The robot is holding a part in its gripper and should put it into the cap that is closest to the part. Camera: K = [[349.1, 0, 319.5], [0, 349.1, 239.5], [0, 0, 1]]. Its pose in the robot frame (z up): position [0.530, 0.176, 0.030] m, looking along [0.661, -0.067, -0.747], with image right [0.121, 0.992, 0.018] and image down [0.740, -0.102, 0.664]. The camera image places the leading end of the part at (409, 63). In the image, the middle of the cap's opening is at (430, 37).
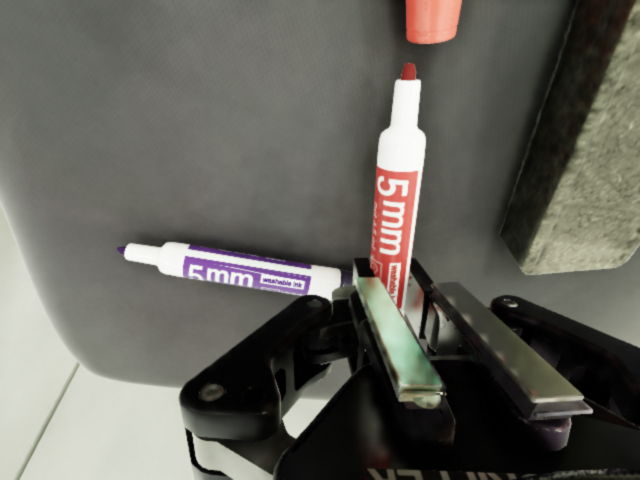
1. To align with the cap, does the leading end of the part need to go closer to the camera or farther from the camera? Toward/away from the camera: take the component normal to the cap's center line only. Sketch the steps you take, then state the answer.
Leading end at (409, 63), cap at (430, 37)
Gap along the axis ≈ 6.3 mm
Pushed straight in, it lands at (410, 42)
Its miss has a component of 3.5 px closer to the camera
Scale that way ≈ 0.8 px/mm
Offset = 3.5 / 0.8 = 4.4 mm
So: Farther
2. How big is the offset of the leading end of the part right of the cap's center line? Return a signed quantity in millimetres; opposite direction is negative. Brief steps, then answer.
Leading end at (409, 63), cap at (430, 37)
Gap along the axis ≈ 6.3 mm
Pushed straight in, it lands at (410, 42)
Its miss has a component of 19.8 px left
Scale that way ≈ 3.17 px/mm
Offset = 19.8 / 3.17 = 6.2 mm
So: -6.2
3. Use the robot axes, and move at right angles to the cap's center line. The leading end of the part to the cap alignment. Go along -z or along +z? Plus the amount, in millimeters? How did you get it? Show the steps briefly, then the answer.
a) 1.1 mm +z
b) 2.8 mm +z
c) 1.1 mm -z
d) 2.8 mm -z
Move right ≈ 6.2 mm, along [0.00, 0.97, 0.24]
Move farther from the camera ≈ 4.4 mm, along [0.00, 0.24, -0.97]
z: 6.2 × 0.24 + 4.4 × -0.97 = -2.8 mm
So: d
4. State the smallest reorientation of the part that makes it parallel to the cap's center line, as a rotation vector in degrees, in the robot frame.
[0, 13, 6]
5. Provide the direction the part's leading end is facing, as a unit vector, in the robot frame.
[-0.97, 0.11, -0.23]
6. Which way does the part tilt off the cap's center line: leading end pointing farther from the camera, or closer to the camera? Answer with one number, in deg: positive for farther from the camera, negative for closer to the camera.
+14
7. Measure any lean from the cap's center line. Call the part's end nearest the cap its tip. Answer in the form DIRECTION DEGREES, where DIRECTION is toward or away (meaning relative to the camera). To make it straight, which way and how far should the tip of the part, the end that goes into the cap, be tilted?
toward 14
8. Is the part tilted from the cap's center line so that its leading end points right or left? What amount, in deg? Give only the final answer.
3 degrees right
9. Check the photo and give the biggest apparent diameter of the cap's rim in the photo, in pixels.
43
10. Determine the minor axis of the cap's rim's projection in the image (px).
11
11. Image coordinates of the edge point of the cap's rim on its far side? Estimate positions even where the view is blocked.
(430, 32)
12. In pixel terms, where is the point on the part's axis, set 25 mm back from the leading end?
(402, 138)
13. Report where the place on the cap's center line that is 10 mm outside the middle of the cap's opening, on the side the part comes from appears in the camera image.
(428, 69)
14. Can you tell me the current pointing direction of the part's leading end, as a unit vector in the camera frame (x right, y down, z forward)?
[-0.01, -0.88, -0.48]
